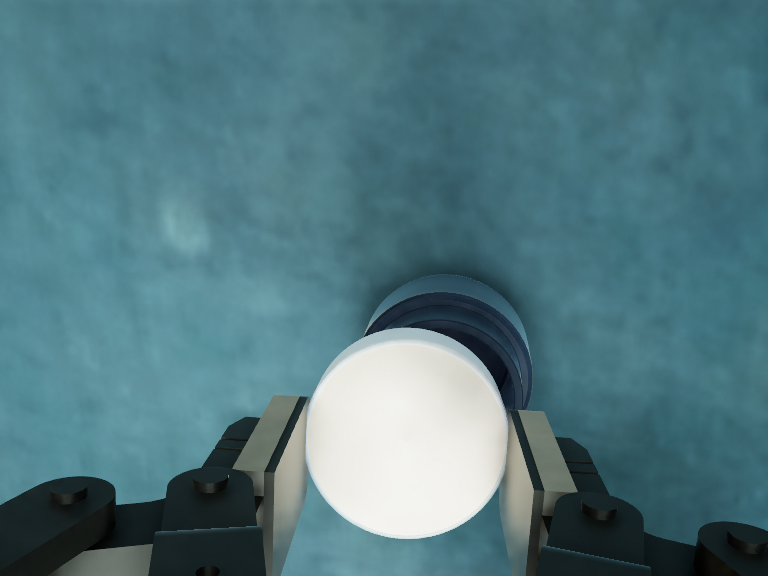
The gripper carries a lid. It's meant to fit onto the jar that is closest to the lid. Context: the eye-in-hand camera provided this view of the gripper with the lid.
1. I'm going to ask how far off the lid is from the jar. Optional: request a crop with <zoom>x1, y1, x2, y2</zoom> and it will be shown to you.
<zoom>160, 120, 600, 560</zoom>
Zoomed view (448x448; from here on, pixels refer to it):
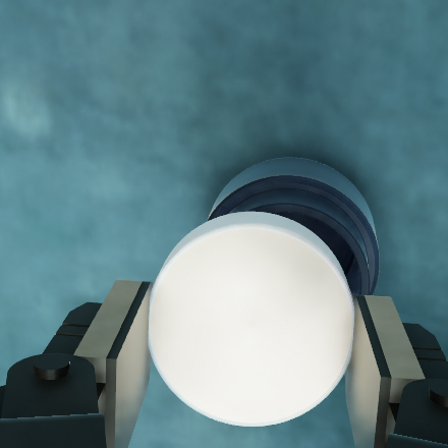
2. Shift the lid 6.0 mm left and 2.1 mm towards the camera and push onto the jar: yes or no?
No. That move goes the wrong way. Swing the lid's tail end 3 degrees left and 8 degrees away from the camera, pivoting on its leading end. Move the lid 6.0 mm right and 2.1 mm towards the camera. Then slide it straight on.
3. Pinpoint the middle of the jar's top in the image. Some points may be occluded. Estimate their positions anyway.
(285, 283)
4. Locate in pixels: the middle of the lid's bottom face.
(251, 308)
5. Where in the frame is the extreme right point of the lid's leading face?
(349, 323)
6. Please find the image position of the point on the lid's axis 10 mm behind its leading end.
(250, 323)
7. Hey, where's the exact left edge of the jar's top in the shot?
(201, 269)
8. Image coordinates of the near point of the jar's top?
(298, 203)
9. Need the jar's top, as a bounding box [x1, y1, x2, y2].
[202, 203, 370, 359]
